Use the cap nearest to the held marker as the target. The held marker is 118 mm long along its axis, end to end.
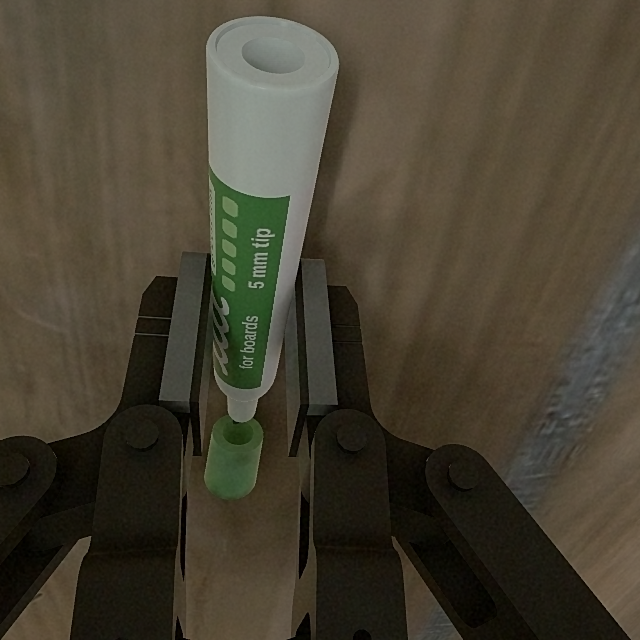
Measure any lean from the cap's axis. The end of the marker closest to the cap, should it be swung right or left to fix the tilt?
It should be swung left.
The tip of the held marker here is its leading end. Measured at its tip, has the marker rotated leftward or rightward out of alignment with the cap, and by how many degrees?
Rightward, 2°
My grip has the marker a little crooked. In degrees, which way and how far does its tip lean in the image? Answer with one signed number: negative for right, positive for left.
-2°
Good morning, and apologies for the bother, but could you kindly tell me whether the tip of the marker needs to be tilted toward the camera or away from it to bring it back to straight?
Toward
